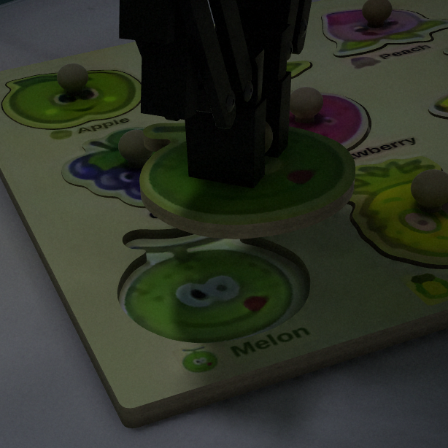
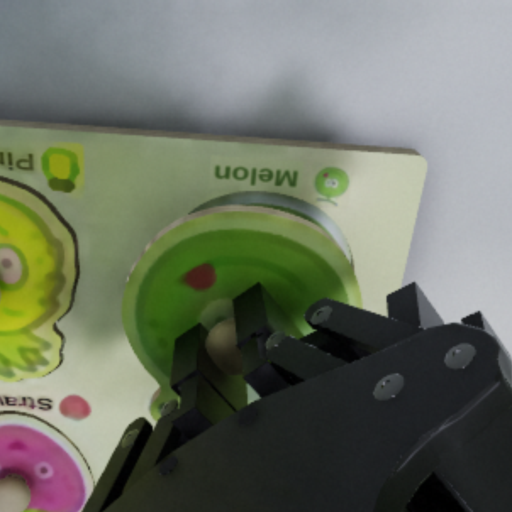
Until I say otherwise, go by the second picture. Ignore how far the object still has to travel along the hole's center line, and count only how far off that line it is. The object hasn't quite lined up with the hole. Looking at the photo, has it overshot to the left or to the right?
It has overshot to the left.
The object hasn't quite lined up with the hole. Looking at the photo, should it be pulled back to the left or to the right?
It should be pulled back to the right.
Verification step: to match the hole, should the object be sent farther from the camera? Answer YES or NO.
YES
